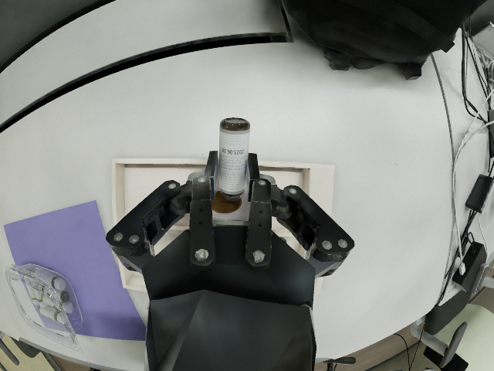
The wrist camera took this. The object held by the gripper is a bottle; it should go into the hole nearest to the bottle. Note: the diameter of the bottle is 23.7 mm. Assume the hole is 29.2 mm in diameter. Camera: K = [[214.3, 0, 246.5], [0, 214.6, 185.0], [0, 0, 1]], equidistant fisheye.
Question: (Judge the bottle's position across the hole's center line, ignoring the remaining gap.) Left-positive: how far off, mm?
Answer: -6.8 mm
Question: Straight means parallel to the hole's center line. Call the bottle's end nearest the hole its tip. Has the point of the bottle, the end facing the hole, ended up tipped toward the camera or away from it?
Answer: Toward the camera
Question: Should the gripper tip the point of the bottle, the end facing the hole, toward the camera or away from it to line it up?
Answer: Away from it
